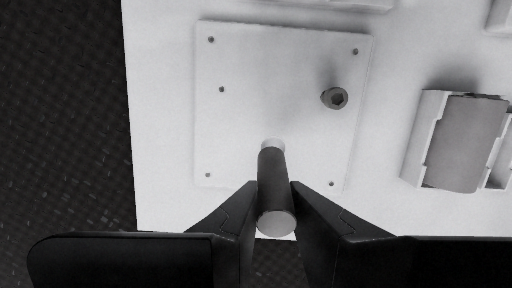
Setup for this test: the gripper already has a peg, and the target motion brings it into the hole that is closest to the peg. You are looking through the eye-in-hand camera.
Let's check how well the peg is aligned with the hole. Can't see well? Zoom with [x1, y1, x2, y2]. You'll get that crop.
[220, 100, 370, 250]
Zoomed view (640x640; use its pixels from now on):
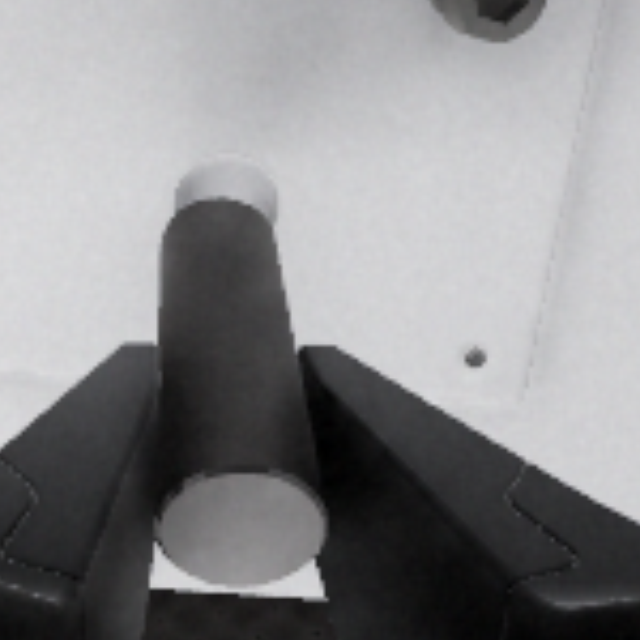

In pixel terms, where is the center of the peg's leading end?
(217, 246)

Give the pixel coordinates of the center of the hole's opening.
(226, 206)

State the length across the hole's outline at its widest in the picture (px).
105 px

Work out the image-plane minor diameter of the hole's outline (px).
100 px

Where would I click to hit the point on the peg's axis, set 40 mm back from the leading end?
(235, 459)

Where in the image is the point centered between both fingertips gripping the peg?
(212, 387)

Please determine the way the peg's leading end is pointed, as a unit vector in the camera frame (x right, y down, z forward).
[0.02, -0.48, 0.88]

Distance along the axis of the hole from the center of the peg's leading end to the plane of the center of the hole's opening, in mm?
24.5 mm

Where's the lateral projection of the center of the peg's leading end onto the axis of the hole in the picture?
(240, 255)

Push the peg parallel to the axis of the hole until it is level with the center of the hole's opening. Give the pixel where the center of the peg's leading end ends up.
(207, 198)

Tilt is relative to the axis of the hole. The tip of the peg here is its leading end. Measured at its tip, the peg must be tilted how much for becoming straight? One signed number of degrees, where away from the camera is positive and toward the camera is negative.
+12.9°

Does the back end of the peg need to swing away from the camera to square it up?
No

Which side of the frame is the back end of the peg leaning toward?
Left

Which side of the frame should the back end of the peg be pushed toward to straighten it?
Right

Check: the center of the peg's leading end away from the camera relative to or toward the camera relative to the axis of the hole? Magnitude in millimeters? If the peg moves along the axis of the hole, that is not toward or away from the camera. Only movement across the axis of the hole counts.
Toward, 2.1 mm

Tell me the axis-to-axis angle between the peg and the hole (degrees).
13.7 degrees
